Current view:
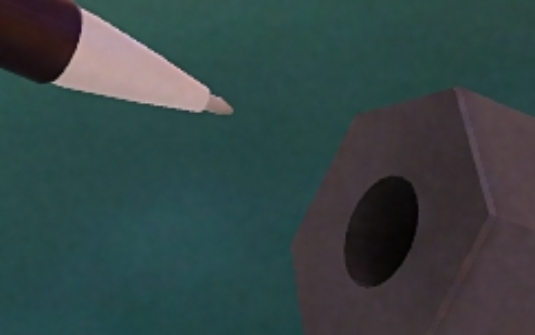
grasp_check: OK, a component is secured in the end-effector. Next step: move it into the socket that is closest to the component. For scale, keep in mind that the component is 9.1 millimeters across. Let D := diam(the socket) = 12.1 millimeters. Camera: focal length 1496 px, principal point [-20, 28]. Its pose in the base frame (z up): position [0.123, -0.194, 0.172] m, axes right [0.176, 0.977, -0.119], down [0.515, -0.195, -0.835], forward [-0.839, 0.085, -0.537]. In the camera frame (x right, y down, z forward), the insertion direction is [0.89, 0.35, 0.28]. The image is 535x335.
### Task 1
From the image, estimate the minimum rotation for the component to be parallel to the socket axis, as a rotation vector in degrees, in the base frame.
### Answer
[0, 0, 0]

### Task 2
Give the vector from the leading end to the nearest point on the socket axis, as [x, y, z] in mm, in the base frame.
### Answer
[6.9, -2.4, -2.4]

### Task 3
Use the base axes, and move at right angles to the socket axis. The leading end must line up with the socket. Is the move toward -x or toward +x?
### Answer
+x

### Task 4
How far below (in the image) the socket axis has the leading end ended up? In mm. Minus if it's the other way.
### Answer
-6

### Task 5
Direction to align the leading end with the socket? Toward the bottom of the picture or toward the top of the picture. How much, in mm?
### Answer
6 mm down

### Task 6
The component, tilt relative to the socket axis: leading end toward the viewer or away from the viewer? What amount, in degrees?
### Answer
1 degree away

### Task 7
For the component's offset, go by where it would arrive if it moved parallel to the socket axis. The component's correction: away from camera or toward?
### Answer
Toward the camera.

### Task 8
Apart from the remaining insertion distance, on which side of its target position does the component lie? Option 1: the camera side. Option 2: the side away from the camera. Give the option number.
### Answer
2

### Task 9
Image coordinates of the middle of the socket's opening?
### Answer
[380, 231]

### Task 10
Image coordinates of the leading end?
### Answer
[231, 111]

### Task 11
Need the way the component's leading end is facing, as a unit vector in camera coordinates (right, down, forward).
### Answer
[0.89, 0.35, 0.29]

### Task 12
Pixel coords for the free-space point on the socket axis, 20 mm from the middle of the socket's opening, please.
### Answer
[216, 168]

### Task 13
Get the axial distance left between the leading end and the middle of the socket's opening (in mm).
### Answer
18

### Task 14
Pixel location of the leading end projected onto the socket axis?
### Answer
[230, 174]

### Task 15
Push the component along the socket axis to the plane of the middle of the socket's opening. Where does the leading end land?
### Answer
[376, 168]
